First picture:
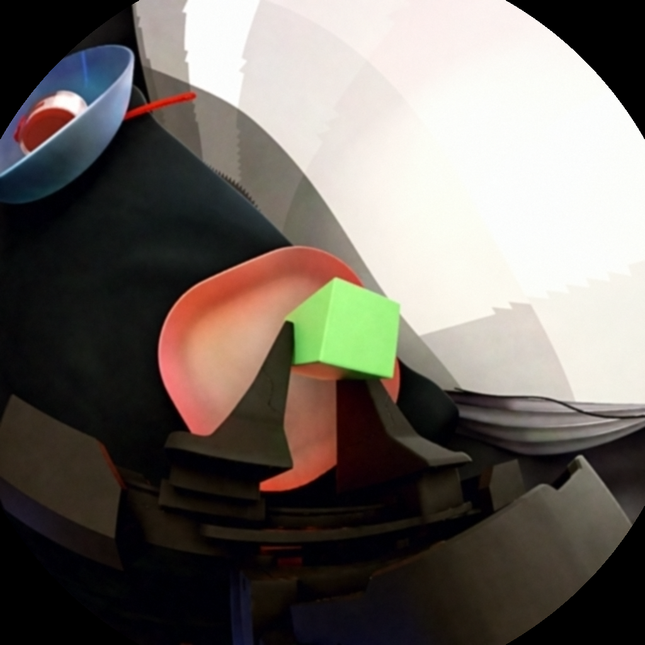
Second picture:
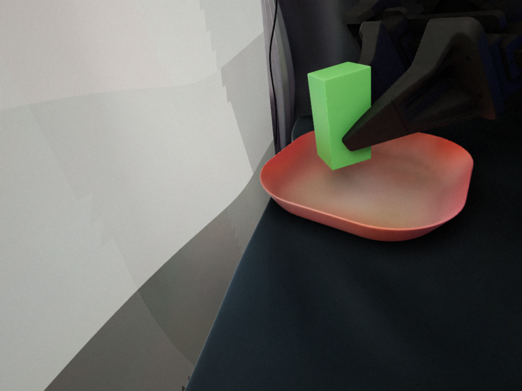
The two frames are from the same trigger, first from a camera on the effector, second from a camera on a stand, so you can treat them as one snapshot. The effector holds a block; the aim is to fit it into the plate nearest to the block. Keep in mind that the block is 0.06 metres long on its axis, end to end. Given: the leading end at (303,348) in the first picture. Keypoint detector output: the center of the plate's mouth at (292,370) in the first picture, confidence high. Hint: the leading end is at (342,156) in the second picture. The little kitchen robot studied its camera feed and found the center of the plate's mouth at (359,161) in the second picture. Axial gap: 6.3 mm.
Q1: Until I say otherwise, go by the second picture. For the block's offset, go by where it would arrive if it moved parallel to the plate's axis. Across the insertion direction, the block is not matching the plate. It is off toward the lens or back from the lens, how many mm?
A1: Toward the lens, 5 mm.
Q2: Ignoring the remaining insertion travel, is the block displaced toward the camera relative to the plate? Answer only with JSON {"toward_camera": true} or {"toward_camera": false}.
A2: {"toward_camera": true}
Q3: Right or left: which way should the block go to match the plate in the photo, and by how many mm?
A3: Right, 12 mm
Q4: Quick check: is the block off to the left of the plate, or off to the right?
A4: It's off to the left.
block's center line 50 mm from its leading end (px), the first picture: (351,333)
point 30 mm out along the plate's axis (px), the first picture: (310,374)
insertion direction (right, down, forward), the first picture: [-0.37, 0.12, 0.92]
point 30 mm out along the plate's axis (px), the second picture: (362,122)
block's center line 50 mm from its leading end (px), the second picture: (338,86)
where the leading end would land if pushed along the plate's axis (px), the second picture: (342,164)
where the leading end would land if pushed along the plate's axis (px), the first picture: (300,349)
